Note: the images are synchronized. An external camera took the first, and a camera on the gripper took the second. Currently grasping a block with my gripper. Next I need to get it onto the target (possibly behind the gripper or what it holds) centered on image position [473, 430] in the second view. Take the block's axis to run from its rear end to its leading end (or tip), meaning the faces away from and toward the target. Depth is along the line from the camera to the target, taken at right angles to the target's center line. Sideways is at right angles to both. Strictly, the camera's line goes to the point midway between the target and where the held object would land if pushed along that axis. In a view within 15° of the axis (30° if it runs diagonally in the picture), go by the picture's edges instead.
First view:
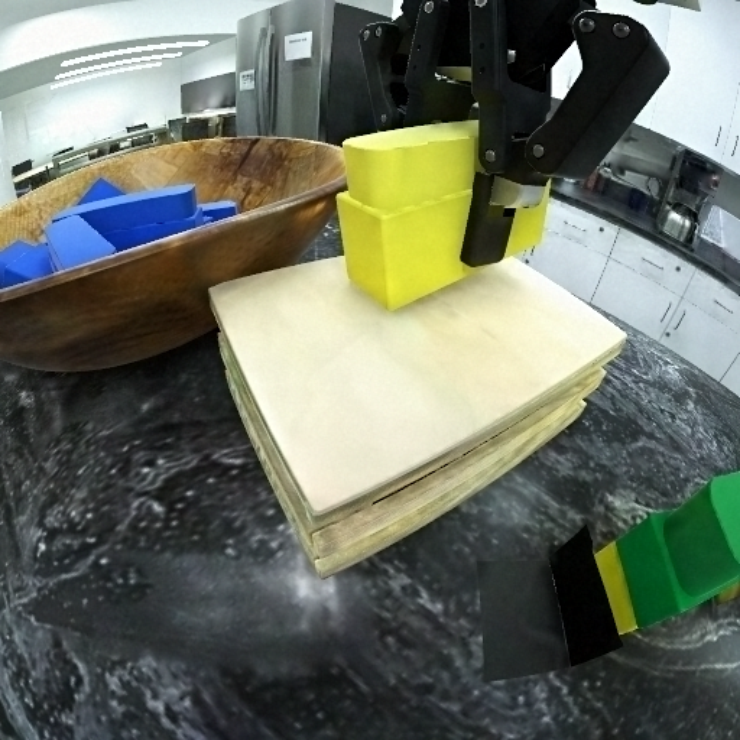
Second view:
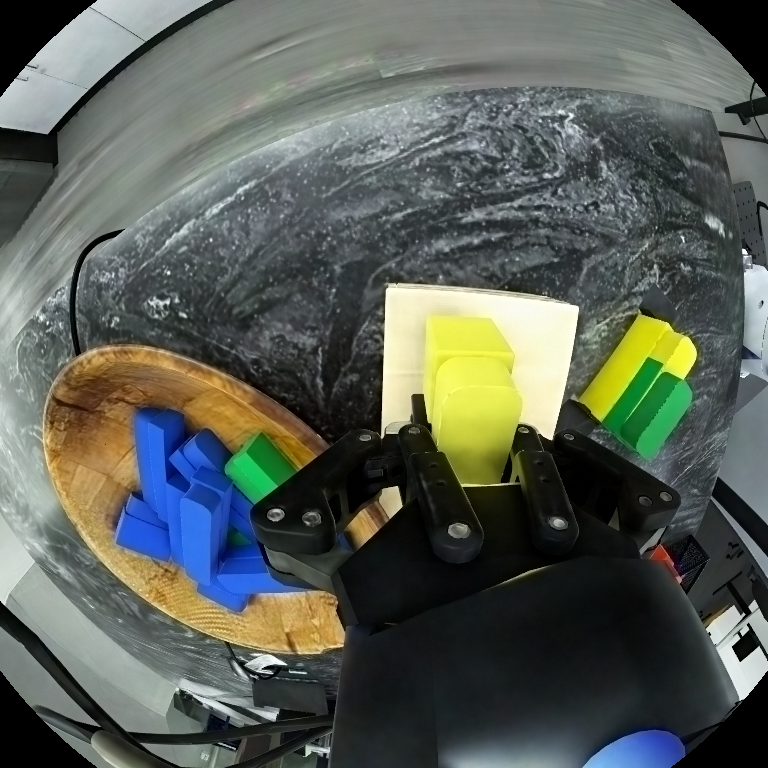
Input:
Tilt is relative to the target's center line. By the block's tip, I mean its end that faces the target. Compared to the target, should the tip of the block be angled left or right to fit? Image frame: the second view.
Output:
Left.

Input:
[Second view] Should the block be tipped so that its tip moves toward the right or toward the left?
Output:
Its tip should move toward the left.

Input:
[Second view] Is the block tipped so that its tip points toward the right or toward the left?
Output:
Its tip points toward the right.

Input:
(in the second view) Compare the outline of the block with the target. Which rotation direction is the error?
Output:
Counterclockwise

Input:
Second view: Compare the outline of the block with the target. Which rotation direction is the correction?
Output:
Clockwise

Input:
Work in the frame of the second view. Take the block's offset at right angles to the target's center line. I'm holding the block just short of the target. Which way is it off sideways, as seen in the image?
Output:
Left.

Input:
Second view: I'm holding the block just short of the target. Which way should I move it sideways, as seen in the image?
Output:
Right.

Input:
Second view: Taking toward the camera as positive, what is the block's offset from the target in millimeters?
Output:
28.8 mm

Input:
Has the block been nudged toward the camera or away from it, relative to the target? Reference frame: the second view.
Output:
Toward it

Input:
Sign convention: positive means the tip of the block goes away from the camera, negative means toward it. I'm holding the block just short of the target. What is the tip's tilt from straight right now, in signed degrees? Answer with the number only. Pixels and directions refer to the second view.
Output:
-10
